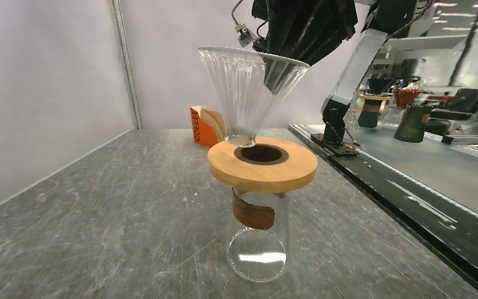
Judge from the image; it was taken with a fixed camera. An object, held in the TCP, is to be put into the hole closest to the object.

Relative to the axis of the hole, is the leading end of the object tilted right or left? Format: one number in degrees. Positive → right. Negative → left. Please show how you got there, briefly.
Leading end at (239, 141)
50 mm back along its center line: (248, 92)
If it were straight, that would be at (240, 91)
The difference has a component of 7.1 px right
At about 1.06 px/mm, that's 7.1 / 1.06 = 6.7 mm
Its top leans asin(6.7 / 50) = 8° that way, so its leading end points left
So: -8

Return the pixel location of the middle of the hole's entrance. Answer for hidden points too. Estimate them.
(260, 152)

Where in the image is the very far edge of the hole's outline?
(260, 145)

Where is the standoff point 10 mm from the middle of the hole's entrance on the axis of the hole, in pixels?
(261, 144)

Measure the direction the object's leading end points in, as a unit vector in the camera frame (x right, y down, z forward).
[-0.15, 0.91, 0.39]

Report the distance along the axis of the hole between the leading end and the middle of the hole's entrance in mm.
16.7 mm

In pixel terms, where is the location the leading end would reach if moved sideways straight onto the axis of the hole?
(261, 138)
